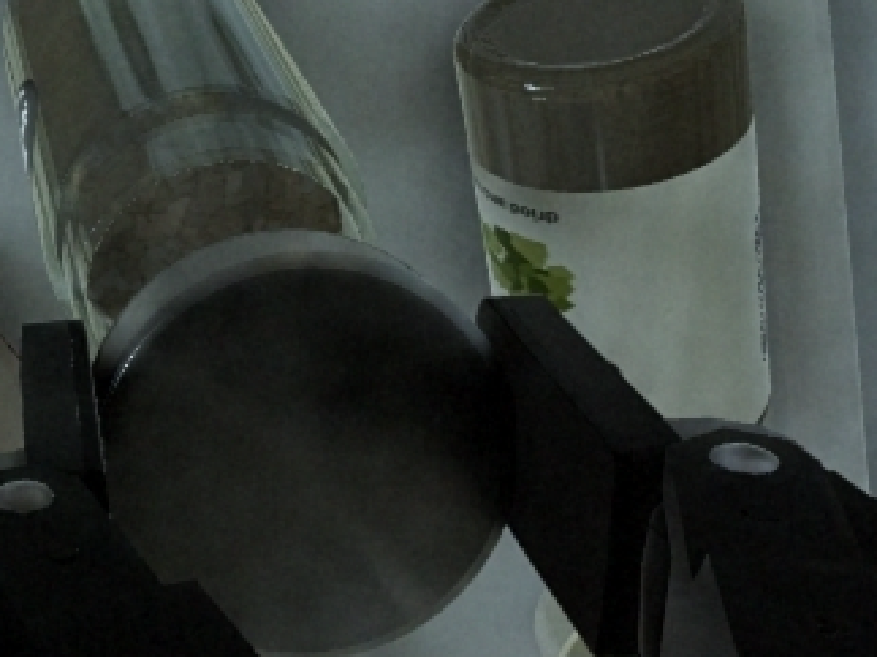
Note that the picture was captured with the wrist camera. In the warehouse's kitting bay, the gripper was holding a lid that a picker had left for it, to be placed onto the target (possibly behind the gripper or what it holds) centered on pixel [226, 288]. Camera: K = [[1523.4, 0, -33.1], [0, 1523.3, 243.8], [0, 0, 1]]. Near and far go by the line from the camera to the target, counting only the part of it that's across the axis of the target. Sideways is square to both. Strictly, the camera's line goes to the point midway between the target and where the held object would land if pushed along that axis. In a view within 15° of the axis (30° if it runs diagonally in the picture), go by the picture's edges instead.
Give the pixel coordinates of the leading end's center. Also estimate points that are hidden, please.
[282, 426]
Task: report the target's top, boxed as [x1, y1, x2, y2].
[72, 148, 380, 414]
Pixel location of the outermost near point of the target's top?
[175, 159]
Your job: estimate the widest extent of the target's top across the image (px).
312 px
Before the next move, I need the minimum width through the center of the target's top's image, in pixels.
257 px
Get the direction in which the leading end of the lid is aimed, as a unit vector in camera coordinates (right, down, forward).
[0.01, -0.18, 0.98]
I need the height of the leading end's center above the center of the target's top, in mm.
26.4 mm
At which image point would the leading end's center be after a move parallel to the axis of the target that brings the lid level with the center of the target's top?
[233, 302]
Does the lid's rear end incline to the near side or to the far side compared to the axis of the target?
Near side
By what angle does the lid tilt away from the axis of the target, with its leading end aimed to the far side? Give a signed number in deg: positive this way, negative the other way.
19
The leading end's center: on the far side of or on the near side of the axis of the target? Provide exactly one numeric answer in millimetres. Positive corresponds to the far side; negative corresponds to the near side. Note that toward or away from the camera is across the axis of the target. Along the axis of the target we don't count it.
2.4
